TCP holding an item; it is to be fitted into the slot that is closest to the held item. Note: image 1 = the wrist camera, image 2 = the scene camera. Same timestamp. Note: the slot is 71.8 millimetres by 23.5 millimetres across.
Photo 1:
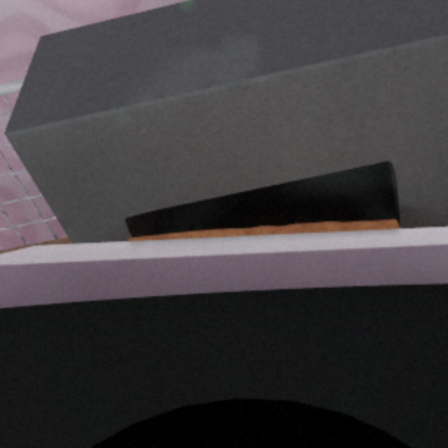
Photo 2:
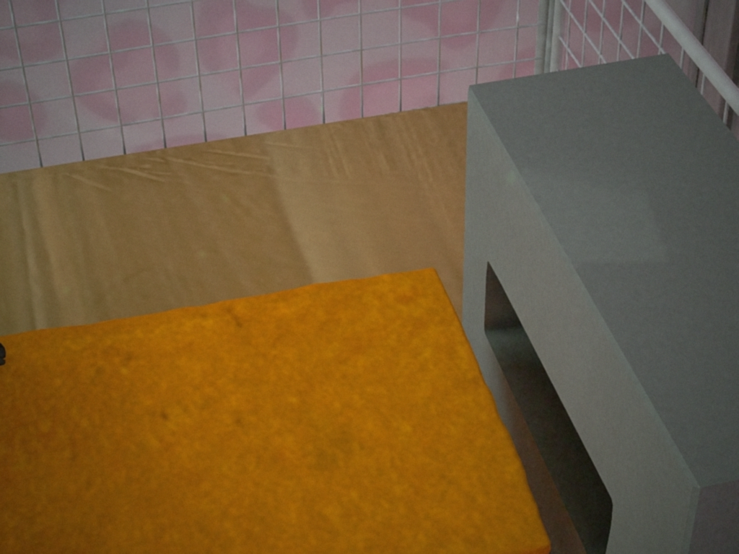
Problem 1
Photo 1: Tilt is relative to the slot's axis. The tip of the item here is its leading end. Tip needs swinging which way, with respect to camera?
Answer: Toward the camera.
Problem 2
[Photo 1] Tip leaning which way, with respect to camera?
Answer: Away from the camera.
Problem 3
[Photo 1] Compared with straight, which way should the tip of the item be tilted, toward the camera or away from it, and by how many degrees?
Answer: Toward the camera, 3.8°
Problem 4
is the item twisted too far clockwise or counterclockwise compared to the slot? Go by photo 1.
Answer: clockwise
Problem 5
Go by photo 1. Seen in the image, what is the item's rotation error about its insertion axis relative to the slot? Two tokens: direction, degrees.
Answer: clockwise 12.2
